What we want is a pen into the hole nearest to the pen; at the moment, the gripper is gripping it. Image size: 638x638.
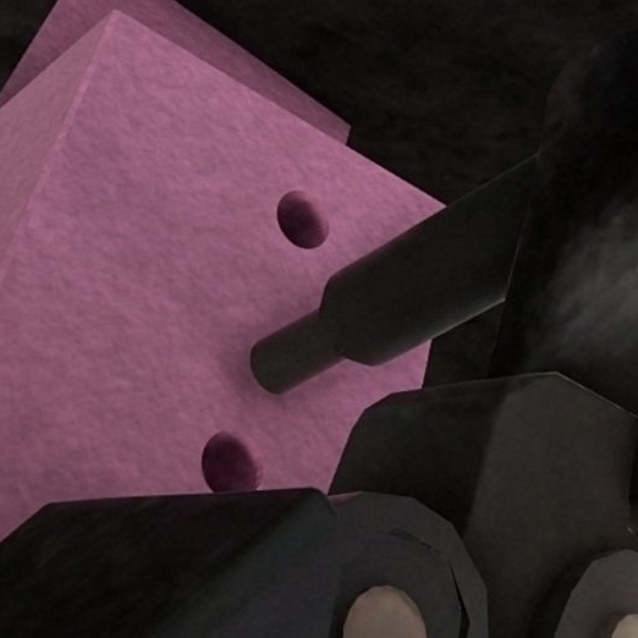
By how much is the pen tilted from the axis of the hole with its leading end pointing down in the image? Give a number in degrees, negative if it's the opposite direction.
2
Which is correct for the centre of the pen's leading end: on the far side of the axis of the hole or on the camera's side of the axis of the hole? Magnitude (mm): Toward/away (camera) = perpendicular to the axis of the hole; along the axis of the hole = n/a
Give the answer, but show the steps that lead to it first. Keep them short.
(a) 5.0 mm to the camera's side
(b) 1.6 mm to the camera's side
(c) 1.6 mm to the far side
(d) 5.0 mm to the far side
Leading end at (273, 365), hole at (232, 465)
Gap along the axis ≈ 5.6 mm
Pushed straight in, it lands at (243, 381)
Its miss has a component of 42.8 px away from the camera
Scale that way ≈ 8.6 px/mm
Offset = 42.8 / 8.6 = 5.0 mm
Answer: d
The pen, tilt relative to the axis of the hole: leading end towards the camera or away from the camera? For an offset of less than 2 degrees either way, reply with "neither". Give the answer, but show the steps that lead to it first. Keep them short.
If it were straight, the pen would be seen about 37° from end-on
It's seen about 45° from end-on
Its rear end leans 45 - 37 = 8° away from the camera, so its leading end points towards the camera
Answer: towards
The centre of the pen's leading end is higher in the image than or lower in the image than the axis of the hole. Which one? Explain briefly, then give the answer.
Leading end at (273, 365), hole at (232, 465)
Gap along the axis ≈ 5.6 mm
Pushed straight in, it lands at (243, 381)
Its miss has a component of 70.5 px up in the image
Scale that way ≈ 10.03 px/mm
Offset = 70.5 / 10.03 = 7.0 mm
Answer: higher
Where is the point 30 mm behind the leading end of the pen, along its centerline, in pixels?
(488, 246)
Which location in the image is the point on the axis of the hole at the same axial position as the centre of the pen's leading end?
(264, 450)
